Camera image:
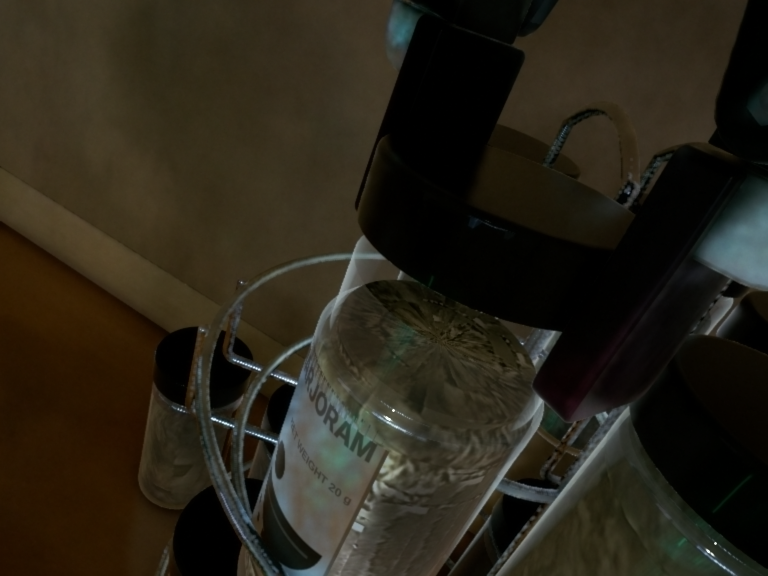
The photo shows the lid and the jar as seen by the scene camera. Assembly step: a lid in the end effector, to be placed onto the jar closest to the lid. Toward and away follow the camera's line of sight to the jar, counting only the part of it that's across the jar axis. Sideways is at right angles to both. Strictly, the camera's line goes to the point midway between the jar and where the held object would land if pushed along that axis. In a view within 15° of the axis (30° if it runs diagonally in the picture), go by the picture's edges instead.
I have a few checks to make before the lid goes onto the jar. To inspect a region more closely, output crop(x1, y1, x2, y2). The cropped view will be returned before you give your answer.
crop(190, 70, 630, 510)
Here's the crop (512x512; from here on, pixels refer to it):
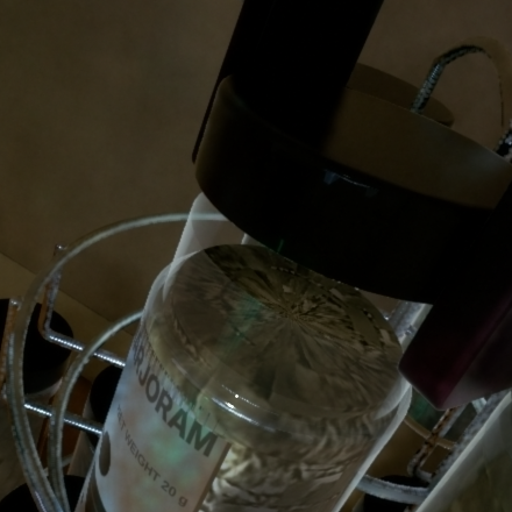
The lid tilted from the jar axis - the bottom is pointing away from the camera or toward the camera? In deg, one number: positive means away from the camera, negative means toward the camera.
-2
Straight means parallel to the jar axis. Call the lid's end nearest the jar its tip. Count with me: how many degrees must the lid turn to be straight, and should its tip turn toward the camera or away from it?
2 degrees, away from the camera.
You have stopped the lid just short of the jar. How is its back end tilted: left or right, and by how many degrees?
Left, 3°
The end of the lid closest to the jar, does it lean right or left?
It leans right.
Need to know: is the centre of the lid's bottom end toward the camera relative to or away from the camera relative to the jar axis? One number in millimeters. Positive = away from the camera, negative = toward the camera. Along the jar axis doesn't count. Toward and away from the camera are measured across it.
+3
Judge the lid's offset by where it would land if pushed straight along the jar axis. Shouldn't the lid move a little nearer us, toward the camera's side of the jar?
Yes
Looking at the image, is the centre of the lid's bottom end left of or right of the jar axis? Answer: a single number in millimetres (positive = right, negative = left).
0
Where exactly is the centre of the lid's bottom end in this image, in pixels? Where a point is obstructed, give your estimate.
[346, 211]
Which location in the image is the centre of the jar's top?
[291, 314]
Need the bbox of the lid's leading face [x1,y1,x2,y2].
[193, 143, 500, 307]
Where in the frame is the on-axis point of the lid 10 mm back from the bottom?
[374, 147]
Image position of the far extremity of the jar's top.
[317, 264]
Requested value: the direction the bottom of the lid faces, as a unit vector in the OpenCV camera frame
[-0.29, 0.84, 0.46]
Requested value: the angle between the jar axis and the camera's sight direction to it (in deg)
58
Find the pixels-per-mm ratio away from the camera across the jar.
3.5
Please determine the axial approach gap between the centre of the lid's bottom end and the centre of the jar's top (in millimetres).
18
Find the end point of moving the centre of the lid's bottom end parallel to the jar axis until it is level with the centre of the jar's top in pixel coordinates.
[299, 306]
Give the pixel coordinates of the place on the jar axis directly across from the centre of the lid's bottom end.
[339, 218]
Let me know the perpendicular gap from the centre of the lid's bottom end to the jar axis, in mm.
3
